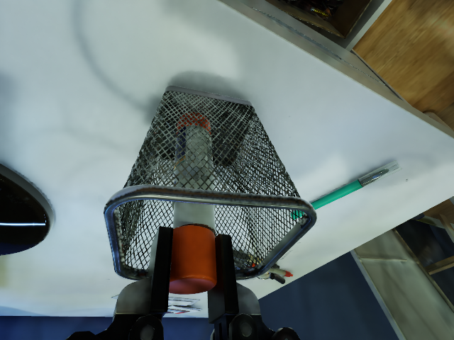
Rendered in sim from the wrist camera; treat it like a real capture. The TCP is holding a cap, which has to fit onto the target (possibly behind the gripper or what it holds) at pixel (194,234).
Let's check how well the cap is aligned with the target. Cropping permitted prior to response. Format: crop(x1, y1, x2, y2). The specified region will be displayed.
crop(120, 190, 230, 300)
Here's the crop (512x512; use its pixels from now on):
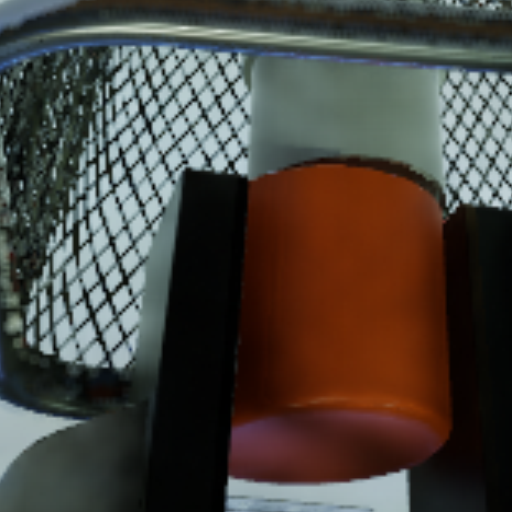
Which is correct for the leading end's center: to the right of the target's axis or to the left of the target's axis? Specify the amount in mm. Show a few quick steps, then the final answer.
Leading end at [325, 222], target at [346, 206]
Gap along the axis ≈ 3.1 mm
Pushed straight on, it lands at [325, 198]
Its miss has a component of 20.9 px left
Scale that way ≈ 8.46 px/mm
Offset = 20.9 / 8.46 = 2.5 mm
Answer: left, 2.5 mm
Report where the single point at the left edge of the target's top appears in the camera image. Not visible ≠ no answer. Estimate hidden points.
[244, 209]
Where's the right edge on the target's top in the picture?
[446, 202]
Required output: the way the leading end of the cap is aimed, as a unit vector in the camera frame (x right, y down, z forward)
[-0.08, -0.74, 0.66]
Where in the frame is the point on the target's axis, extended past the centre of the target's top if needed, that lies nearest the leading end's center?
[346, 229]
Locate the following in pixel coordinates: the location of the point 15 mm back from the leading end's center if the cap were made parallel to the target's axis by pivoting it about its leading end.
[324, 349]
